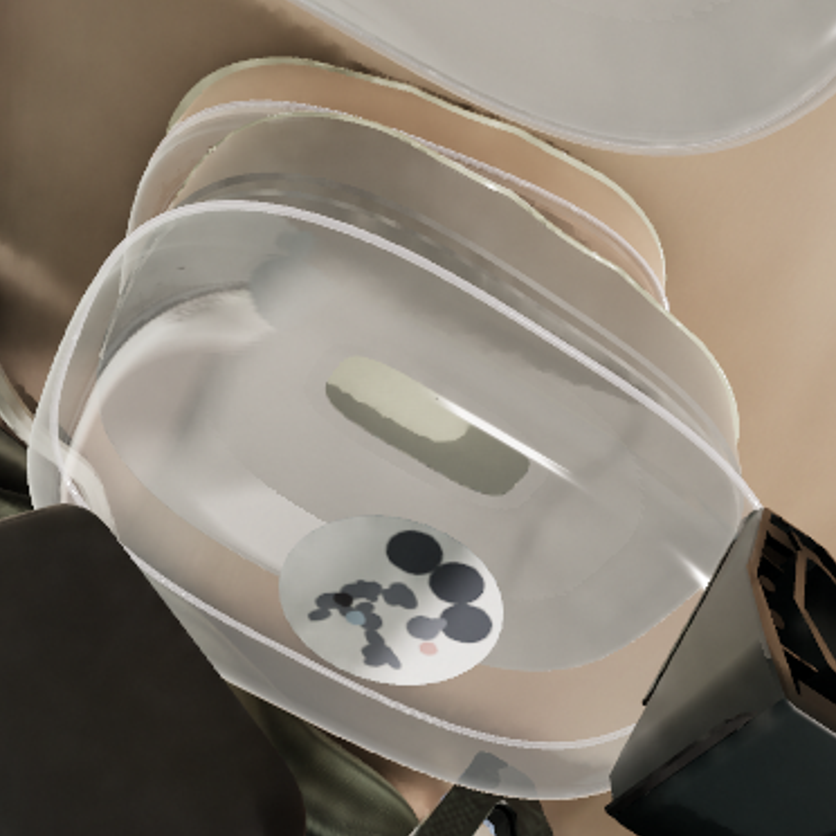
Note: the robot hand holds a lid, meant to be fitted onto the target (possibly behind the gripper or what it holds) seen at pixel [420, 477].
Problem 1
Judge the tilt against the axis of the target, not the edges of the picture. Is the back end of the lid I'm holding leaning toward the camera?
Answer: Yes.
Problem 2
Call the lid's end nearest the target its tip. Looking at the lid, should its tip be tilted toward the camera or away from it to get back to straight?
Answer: toward
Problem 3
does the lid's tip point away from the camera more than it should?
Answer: yes
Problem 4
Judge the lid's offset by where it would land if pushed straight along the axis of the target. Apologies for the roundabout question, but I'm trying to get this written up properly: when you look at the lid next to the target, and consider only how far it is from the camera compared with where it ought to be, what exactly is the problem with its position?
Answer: It's too close to the camera
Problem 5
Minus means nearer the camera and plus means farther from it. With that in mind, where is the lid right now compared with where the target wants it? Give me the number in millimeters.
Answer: -2 mm
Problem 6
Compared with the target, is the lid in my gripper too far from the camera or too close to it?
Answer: It's too close to the camera.
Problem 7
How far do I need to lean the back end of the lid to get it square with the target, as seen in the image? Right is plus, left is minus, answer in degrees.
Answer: 3°
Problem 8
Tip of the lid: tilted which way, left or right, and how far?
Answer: 3° to the right
